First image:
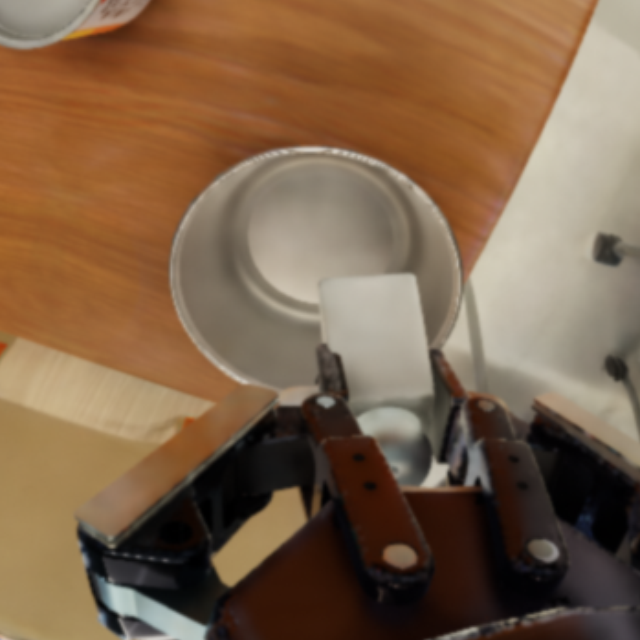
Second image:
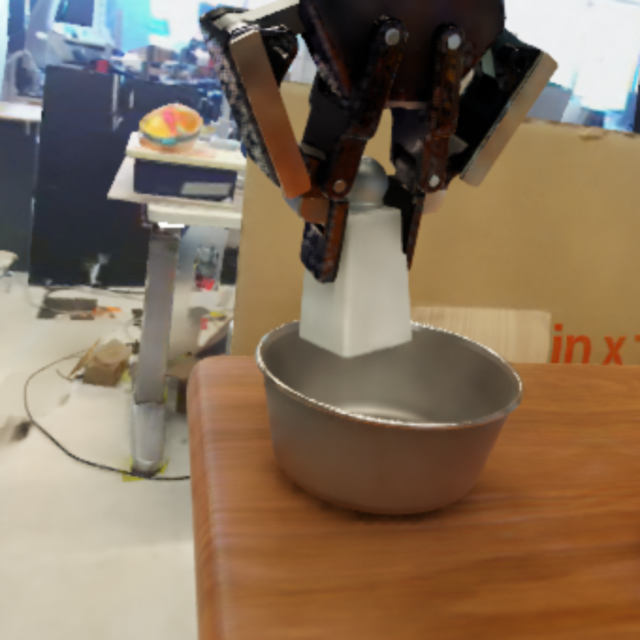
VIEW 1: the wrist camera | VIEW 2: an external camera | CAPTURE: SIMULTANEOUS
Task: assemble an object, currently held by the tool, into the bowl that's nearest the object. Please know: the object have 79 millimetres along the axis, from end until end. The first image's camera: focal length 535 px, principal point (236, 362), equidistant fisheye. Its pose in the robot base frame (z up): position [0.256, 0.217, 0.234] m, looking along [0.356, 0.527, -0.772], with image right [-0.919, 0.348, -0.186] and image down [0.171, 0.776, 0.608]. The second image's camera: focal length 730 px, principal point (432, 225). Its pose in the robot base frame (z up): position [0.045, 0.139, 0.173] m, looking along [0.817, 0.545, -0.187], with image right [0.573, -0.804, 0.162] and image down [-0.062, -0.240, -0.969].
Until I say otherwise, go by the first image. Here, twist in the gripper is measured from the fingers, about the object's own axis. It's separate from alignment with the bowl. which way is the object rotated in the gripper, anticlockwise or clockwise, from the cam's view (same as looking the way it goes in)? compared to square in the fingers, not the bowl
anticlockwise
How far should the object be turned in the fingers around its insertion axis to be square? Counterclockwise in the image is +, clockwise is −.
-7.8°
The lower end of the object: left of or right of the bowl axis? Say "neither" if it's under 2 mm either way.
right
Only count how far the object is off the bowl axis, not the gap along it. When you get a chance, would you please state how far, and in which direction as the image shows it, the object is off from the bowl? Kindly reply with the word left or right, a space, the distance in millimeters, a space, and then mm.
right 21.0 mm
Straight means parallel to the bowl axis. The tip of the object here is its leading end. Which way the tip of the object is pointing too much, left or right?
It points too much to the left.
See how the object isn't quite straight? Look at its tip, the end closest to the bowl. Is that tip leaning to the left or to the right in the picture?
Left
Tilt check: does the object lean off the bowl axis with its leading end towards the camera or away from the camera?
towards
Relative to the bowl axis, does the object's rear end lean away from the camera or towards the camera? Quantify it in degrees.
away, 5.7°
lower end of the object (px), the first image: (367, 313)
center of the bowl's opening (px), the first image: (313, 293)
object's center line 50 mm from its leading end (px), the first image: (382, 413)
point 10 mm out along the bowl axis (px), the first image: (312, 306)
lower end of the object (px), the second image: (355, 339)
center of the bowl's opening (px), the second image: (392, 360)
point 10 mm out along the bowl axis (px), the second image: (395, 339)
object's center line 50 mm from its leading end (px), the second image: (356, 224)
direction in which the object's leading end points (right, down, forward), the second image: [-0.03, 0.98, 0.17]
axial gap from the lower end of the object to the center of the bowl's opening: 0.0115 m
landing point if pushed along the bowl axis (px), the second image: (351, 365)
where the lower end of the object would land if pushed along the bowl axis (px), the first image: (366, 297)
